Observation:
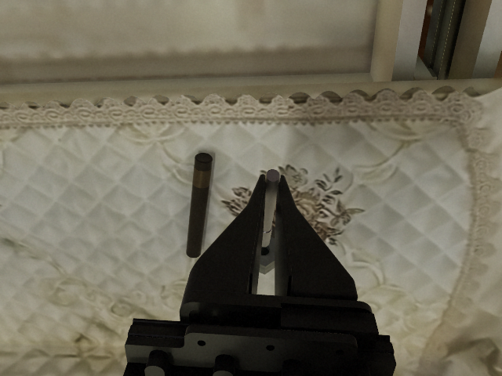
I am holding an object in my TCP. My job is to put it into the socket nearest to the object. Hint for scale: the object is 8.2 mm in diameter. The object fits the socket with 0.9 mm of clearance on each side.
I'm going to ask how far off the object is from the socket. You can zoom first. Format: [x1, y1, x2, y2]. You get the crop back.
[230, 190, 330, 290]
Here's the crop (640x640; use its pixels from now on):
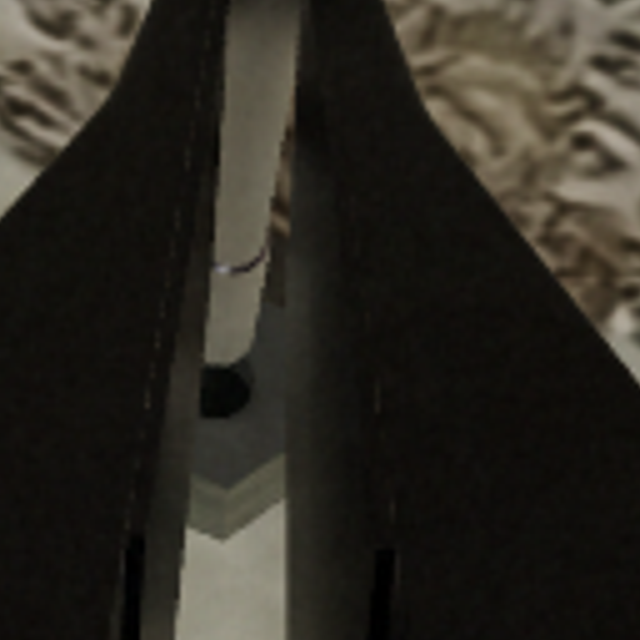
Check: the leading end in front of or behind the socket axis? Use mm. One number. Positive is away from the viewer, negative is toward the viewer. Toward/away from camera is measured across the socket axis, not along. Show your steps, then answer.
Leading end at (219, 331), socket at (215, 380)
Gap along the axis ≈ 21.5 mm
Pushed straight in, it lands at (217, 377)
Its miss has a component of 2.8 px away from the viewer
Scale that way ≈ 7.63 px/mm
Offset = 2.8 / 7.63 = 0.4 mm
Answer: 0.4
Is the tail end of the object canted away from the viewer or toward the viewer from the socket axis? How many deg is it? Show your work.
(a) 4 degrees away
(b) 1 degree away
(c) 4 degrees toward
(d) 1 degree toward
If it were straight, the object would be seen about 16° from end-on
It's seen about 12° from end-on
Its tail end leans 16 - 12 = 4° toward the viewer, so its leading end points away from the viewer
Answer: c
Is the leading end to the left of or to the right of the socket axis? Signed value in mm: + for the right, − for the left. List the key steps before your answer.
Leading end at (219, 331), socket at (215, 380)
Gap along the axis ≈ 21.5 mm
Pushed straight in, it lands at (217, 377)
Its miss has a component of 1.4 px to the right
Scale that way ≈ 7.77 px/mm
Offset = 1.4 / 7.77 = 0.2 mm
Answer: 0.2
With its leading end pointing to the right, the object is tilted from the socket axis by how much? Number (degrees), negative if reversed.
-1
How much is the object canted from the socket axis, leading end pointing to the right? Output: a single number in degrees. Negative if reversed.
-1
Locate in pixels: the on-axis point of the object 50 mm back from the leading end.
(232, 234)
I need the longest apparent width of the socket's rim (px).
79 px
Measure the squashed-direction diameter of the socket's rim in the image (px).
76 px
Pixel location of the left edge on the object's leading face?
(185, 328)
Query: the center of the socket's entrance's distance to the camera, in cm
35.7 cm
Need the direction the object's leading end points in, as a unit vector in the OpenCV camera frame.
[0.00, 0.32, 0.95]
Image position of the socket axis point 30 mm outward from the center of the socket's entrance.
(219, 313)
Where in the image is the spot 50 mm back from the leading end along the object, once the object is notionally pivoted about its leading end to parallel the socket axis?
(227, 197)
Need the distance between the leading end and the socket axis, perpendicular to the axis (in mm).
0.4 mm
